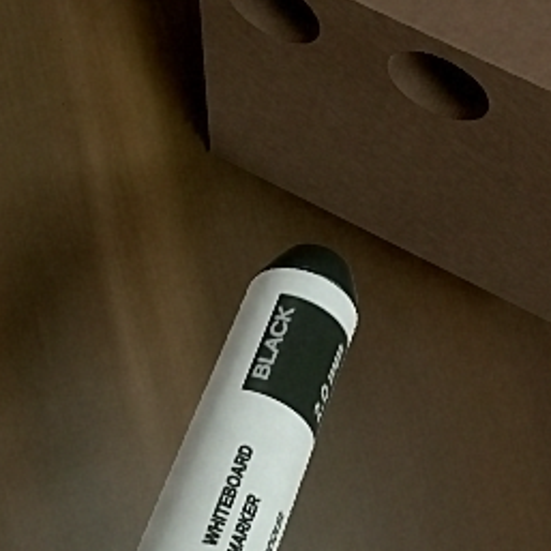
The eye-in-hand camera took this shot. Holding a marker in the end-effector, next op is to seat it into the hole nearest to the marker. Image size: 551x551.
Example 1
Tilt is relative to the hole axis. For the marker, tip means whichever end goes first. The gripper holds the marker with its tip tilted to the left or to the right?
The tip is tilted to the left.

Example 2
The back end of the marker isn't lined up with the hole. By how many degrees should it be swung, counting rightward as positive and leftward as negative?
-7°

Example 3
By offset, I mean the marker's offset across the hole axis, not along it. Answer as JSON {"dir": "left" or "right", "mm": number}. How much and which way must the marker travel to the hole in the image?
{"dir": "right", "mm": 2}

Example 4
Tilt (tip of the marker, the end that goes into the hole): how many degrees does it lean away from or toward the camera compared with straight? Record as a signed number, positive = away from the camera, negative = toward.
19°

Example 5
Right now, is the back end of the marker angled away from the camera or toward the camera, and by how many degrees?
Toward the camera, 19 degrees

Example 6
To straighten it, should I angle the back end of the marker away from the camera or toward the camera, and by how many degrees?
Away from the camera, 19 degrees
